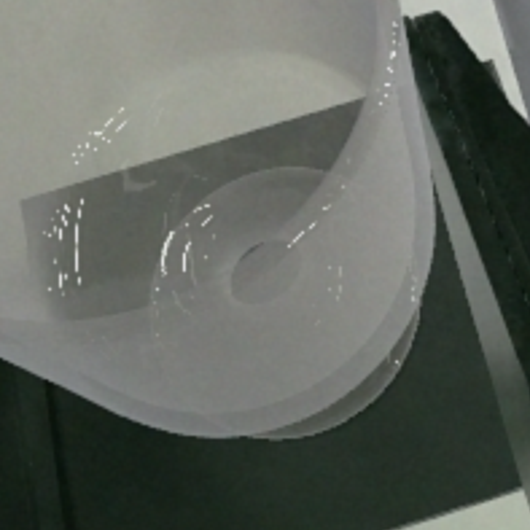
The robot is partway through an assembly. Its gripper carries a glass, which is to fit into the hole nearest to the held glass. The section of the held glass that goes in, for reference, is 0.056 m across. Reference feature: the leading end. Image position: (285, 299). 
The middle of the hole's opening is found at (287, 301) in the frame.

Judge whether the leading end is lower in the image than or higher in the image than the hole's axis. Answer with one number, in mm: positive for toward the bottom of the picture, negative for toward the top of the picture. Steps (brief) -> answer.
Leading end at (285, 299), hole at (287, 301)
Gap along the axis ≈ 16.7 mm
Pushed straight in, it lands at (296, 315)
Its miss has a component of 13.6 px toward the bottom of the picture
Scale that way ≈ 4.52 px/mm
Offset = 13.6 / 4.52 = 3.0 mm
Answer: +3.0
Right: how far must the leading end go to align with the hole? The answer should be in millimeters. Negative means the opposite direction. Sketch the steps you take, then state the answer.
Leading end at (285, 299), hole at (287, 301)
Gap along the axis ≈ 16.7 mm
Pushed straight in, it lands at (296, 315)
Its miss has a component of 9.0 px right
Scale that way ≈ 4.49 px/mm
Offset = 9.0 / 4.49 = 2.0 mm
Answer: -2.0
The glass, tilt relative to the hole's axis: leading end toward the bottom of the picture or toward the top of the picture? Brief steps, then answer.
Leading end at (285, 299)
50 mm back along its center line: (228, 221)
If it were straight, that would be at (243, 234)
The difference has a component of 14.1 px toward the top of the picture
At about 5.94 px/mm, that's 14.1 / 5.94 = 2.4 mm
Its tail end leans asin(2.4 / 50) = 3° that way, so its leading end points toward the bottom of the picture
Answer: Down
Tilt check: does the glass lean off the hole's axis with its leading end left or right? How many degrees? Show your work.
Leading end at (285, 299)
50 mm back along its center line: (228, 221)
If it were straight, that would be at (243, 234)
The difference has a component of 16.3 px left
At about 6.05 px/mm, that's 16.3 / 6.05 = 2.7 mm
Its tail end leans asin(2.7 / 50) = 3° that way, so its leading end points right
Answer: Right, 3°
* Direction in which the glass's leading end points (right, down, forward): [0.11, 0.43, 0.90]
